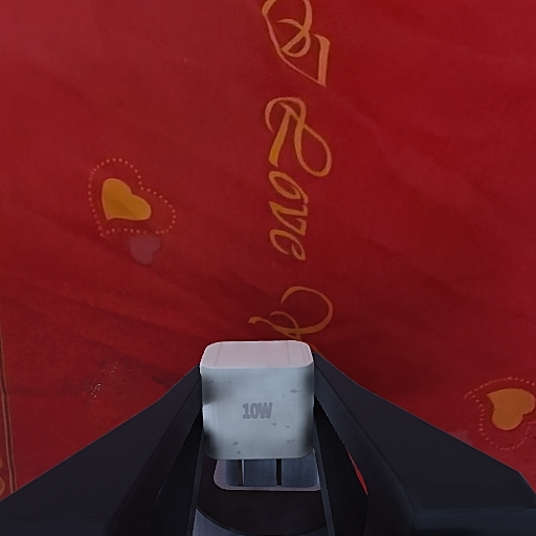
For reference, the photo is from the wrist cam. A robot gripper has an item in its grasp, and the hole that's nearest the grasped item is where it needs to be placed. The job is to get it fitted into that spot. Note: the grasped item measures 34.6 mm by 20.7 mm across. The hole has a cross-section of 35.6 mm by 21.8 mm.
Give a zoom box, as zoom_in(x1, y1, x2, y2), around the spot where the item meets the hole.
zoom_in(100, 226, 410, 536)
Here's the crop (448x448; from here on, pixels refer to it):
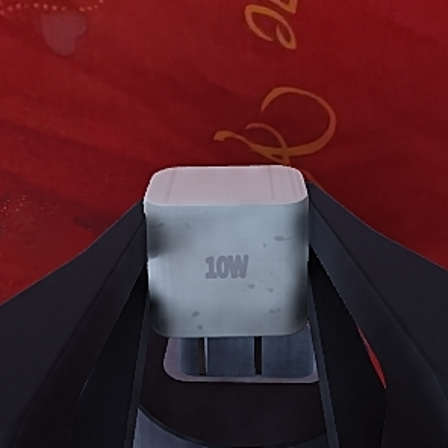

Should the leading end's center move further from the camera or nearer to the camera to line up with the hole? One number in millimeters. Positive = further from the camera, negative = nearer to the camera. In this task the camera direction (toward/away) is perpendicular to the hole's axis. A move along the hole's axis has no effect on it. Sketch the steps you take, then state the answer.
Leading end at (230, 368), hole at (246, 347)
Gap along the axis ≈ 3.3 mm
Pushed straight in, it lands at (230, 380)
Its miss has a component of 33.5 px nearer to the camera
Scale that way ≈ 2.8 px/mm
Offset = 33.5 / 2.8 = 12.0 mm
So: 12.0

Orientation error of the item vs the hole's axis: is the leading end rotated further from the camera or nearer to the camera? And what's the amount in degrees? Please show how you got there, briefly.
If it were straight, the item would be seen about 53° from end-on
It's seen about 50° from end-on
Its back end leans 53 - 50 = 3° nearer to the camera, so its leading end points further from the camera
So: Further, 3 degrees

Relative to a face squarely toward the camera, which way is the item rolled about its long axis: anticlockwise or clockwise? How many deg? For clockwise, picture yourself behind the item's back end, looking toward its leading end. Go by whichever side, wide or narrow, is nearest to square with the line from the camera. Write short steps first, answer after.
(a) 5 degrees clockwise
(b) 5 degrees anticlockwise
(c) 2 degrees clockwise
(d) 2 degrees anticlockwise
Across its leading end, its midline runs from (200, 368) to (261, 367)
Square to the camera, that would run from (200, 369) to (261, 366)
So it's rolled about 2° clockwise
So: c

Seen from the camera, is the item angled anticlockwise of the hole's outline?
Yes

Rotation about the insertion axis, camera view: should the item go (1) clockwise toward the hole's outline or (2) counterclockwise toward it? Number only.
1

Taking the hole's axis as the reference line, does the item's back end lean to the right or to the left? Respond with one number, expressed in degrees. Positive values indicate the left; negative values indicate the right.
1
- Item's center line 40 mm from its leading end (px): (227, 208)
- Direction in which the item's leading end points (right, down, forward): [0.02, 0.98, 0.19]
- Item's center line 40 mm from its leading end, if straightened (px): (230, 204)
